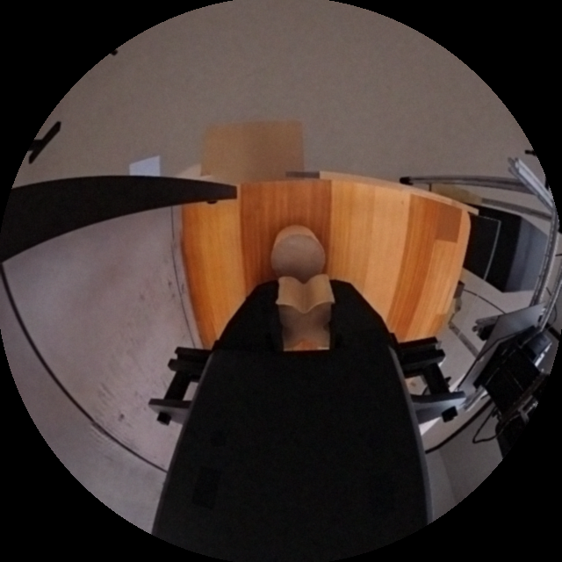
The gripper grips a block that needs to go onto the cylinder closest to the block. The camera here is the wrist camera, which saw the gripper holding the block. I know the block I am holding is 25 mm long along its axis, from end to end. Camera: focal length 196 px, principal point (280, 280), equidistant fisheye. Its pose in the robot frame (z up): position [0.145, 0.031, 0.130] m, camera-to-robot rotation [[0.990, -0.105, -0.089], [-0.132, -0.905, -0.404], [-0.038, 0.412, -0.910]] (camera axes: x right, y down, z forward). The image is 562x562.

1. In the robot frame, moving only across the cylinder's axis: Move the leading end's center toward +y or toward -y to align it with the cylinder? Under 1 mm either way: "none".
+y

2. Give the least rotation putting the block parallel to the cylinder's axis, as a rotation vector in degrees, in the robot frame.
[-1, 3, 0]

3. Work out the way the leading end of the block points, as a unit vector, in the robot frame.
[0.06, 0.02, -1.00]

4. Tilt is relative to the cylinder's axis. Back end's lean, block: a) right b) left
b

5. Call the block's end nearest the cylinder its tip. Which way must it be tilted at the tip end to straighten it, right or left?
left

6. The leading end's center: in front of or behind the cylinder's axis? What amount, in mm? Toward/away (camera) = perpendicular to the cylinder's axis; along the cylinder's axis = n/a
16.5 mm behind

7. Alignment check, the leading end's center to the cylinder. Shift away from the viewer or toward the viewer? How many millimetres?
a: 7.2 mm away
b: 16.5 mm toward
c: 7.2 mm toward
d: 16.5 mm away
b

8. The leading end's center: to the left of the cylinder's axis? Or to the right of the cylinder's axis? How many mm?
0.5 mm right

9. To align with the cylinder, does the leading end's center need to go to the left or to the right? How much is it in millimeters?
0.5 mm left

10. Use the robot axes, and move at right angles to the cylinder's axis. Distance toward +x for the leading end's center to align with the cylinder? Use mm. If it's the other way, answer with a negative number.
-1.1

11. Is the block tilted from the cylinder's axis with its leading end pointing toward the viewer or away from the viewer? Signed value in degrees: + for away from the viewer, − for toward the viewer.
-1

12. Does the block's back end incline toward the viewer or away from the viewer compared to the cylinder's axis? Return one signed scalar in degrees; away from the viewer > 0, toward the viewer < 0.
1

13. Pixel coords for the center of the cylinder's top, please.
(298, 260)

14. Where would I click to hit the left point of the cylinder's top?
(271, 264)

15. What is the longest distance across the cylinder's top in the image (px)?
54

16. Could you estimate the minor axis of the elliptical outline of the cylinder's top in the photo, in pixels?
51

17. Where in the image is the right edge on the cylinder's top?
(325, 256)

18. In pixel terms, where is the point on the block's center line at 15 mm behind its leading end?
(304, 313)

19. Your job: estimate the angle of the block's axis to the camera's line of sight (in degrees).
31

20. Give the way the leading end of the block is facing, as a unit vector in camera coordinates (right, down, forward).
[0.09, -0.44, 0.89]

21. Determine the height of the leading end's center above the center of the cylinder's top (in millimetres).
10.2

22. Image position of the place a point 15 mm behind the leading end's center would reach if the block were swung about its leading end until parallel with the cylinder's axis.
(306, 312)

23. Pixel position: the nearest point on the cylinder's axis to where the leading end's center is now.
(299, 266)
